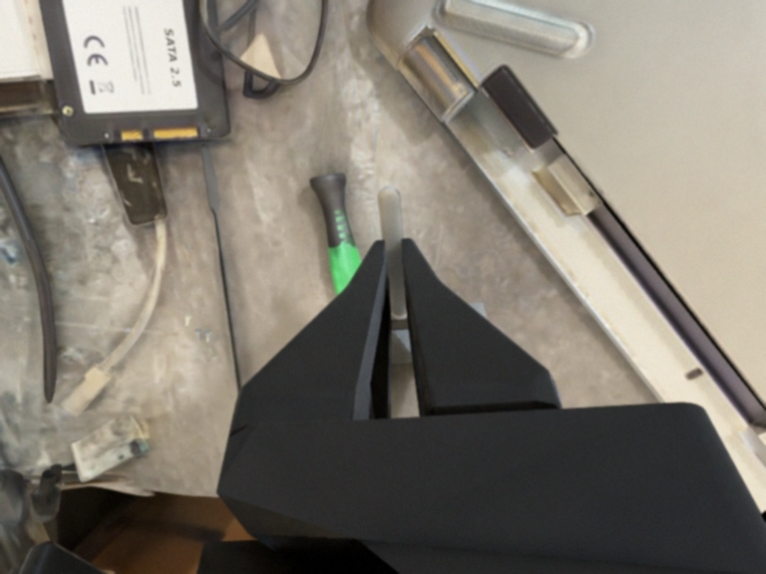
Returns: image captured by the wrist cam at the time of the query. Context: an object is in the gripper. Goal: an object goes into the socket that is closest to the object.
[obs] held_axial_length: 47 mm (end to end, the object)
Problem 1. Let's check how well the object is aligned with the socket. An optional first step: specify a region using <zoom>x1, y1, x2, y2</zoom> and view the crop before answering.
<zoom>340, 240, 470, 370</zoom>
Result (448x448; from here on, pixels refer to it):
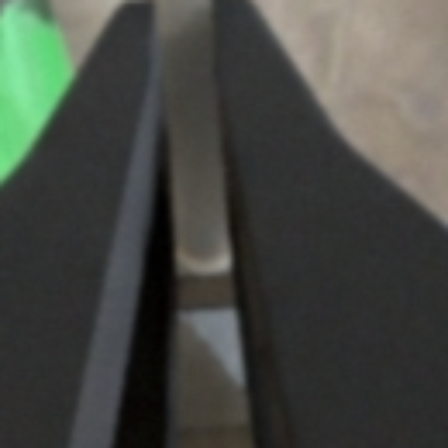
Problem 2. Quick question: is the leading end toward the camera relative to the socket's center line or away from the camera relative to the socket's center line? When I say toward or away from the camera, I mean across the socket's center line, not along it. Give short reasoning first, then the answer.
Leading end at (208, 273), socket at (212, 291)
Gap along the axis ≈ 4.1 mm
Pushed straight in, it lands at (212, 306)
Its miss has a component of 14.6 px toward the camera
Scale that way ≈ 6.57 px/mm
Offset = 14.6 / 6.57 = 2.2 mm
So: Toward
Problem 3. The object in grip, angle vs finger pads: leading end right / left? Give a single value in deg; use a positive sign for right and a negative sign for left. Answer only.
0
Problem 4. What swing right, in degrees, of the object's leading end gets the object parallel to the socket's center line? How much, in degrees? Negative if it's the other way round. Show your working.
Leading end at (208, 273)
20 mm back along its center line: (192, 99)
If it were straight, that would be at (187, 98)
The difference has a component of 4.0 px right
At about 11.29 px/mm, that's 4.0 / 11.29 = 0.4 mm
Its tail end leans asin(0.4 / 20) = 1° that way, so its leading end points left
So: 1
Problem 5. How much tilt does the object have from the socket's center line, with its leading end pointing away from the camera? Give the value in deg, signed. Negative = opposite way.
1
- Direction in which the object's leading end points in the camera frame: [0.09, 0.81, 0.58]
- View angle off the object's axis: 51°
